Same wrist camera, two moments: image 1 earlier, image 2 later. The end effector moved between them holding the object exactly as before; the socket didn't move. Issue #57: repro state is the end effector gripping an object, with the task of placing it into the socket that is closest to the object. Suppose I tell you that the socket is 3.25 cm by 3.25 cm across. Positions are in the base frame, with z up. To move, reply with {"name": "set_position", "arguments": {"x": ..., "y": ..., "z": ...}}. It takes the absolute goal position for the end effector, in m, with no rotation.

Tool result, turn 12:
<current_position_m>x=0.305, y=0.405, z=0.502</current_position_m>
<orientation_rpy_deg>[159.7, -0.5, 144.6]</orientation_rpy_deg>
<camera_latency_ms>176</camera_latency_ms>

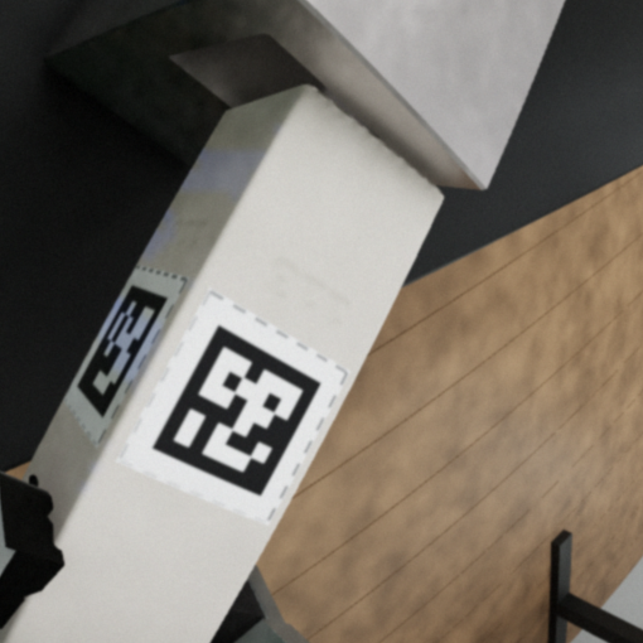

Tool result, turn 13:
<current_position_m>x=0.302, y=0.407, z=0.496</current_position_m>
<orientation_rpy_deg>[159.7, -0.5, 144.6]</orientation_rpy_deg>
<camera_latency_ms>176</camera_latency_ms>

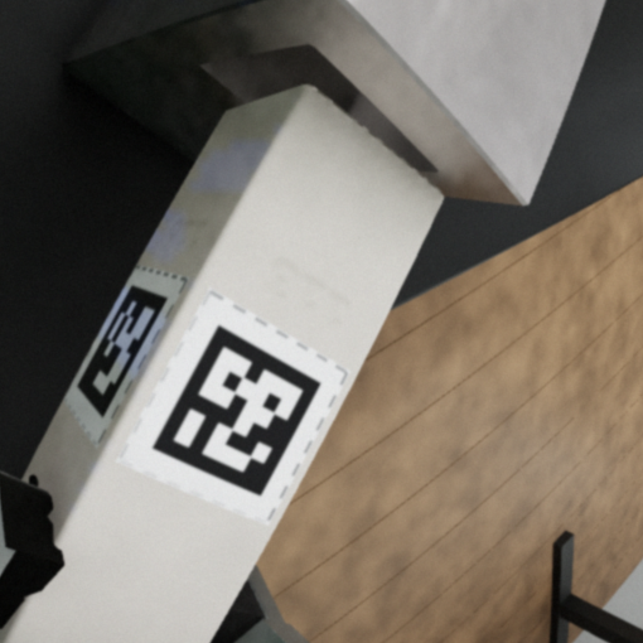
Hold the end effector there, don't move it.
{"name": "set_position", "arguments": {"x": 0.302, "y": 0.407, "z": 0.496}}
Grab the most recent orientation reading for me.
[159.7, -0.5, 144.6]
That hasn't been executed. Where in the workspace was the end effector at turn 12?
x=0.305, y=0.405, z=0.502
